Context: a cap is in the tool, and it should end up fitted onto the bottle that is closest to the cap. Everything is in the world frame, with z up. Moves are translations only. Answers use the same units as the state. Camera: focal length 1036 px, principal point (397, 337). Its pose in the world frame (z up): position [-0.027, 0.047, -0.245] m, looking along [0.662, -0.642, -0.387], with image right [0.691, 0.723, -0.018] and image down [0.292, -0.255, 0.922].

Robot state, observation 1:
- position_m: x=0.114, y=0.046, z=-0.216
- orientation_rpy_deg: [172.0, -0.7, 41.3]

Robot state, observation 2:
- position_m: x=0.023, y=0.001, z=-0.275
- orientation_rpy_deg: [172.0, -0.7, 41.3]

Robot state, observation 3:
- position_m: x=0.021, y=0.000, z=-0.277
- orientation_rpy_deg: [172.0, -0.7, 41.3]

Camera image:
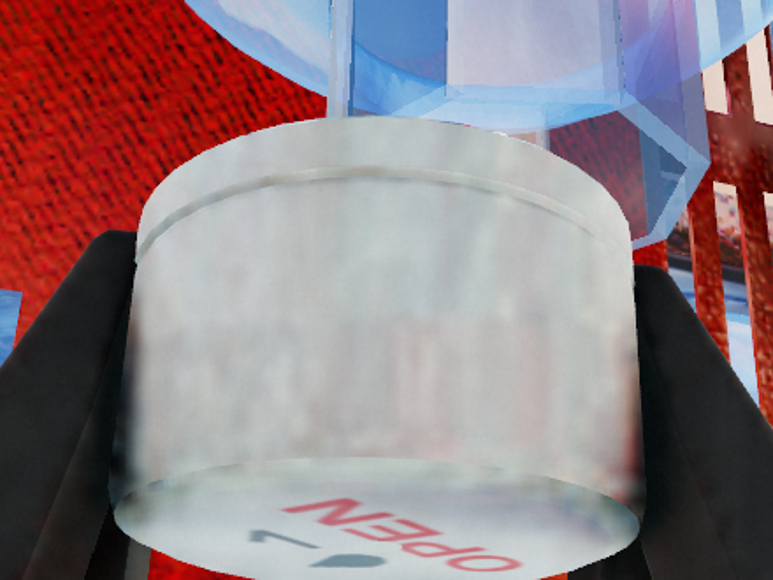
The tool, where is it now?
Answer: x=0.021, y=0.000, z=-0.277
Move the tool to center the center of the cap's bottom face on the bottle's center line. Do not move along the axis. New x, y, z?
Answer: x=0.027, y=0.006, z=-0.277
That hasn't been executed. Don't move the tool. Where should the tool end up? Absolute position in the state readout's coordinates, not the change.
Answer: x=0.021, y=0.000, z=-0.277
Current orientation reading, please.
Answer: [172.0, -0.7, 41.3]
